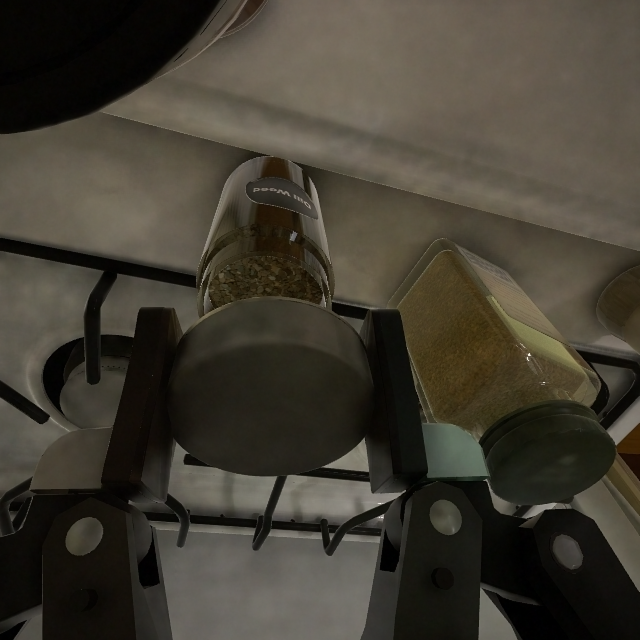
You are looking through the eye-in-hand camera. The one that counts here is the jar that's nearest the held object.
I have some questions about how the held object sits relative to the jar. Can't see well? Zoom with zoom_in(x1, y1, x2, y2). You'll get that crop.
zoom_in(80, 130, 440, 490)
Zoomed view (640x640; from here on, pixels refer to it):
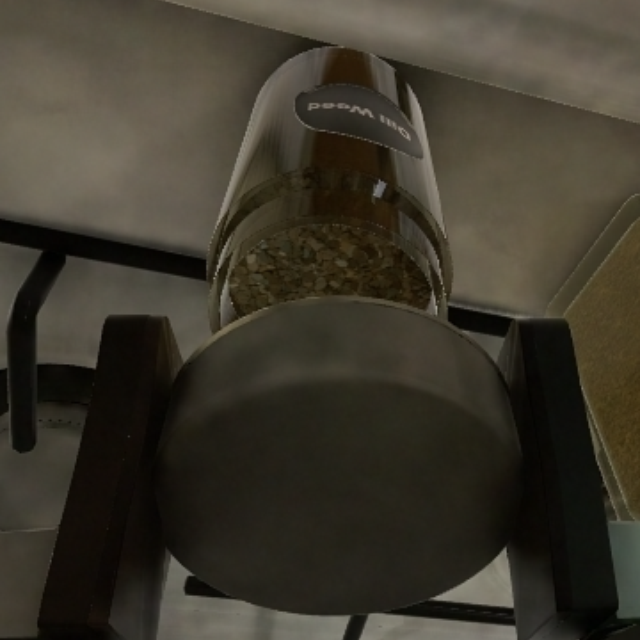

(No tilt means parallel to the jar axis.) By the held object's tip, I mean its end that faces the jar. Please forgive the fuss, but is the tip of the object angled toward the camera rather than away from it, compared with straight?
Yes

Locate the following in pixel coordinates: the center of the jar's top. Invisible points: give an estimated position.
(329, 322)

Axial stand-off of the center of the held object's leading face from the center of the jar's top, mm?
29 mm

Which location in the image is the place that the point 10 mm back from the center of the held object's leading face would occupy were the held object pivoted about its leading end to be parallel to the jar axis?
(342, 489)

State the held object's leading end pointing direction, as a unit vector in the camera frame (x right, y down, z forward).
[-0.08, -0.62, 0.78]

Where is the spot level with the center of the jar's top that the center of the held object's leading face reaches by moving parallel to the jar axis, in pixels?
(345, 310)

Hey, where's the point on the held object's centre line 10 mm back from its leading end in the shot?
(342, 492)

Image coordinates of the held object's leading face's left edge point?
(166, 430)

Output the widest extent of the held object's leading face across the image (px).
347

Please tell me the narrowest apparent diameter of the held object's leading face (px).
245

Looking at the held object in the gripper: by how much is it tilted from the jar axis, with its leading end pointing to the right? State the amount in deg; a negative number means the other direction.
-1

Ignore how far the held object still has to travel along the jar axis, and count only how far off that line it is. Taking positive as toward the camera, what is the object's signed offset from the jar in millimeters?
+2 mm

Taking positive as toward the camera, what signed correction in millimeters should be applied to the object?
-2 mm

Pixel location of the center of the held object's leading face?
(343, 433)
